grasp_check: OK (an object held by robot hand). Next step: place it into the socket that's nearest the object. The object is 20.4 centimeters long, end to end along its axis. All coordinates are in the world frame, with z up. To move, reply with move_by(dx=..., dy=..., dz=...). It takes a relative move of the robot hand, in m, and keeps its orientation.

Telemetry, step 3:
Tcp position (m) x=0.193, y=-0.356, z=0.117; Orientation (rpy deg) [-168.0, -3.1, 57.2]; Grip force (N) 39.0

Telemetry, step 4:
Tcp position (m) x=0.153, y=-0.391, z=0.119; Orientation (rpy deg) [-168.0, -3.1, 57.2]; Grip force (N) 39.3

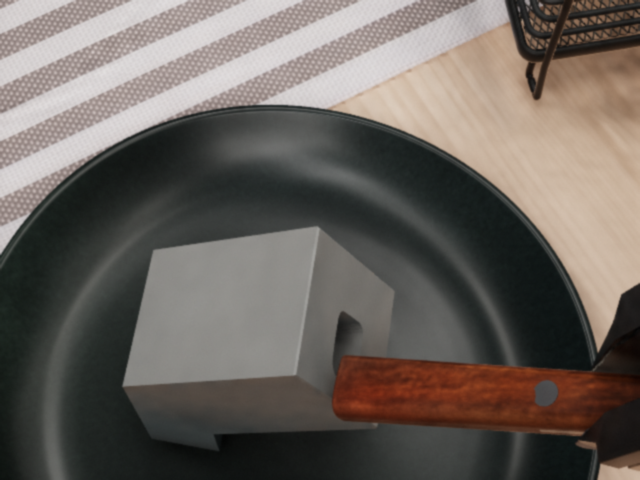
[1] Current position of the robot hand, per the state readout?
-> x=0.153, y=-0.391, z=0.119
